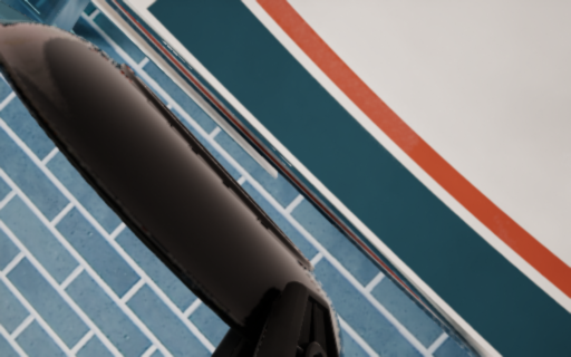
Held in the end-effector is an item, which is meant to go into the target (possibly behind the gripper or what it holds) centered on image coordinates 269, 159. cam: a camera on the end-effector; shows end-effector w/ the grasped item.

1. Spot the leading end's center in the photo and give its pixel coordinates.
(222, 167)
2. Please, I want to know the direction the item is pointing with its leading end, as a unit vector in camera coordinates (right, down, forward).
[0.73, -0.68, 0.06]
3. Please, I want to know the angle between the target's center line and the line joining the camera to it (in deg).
89 degrees
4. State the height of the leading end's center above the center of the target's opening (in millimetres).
13 mm
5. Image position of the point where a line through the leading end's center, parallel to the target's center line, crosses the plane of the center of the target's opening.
(249, 140)
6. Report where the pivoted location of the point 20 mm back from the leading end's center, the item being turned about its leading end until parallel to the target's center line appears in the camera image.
(180, 210)
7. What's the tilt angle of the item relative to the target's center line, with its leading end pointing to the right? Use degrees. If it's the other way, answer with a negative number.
+3
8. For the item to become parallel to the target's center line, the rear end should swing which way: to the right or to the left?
right
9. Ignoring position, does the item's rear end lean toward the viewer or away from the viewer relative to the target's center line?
toward
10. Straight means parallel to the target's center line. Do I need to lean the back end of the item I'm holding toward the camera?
No.
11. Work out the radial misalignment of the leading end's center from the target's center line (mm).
9 mm
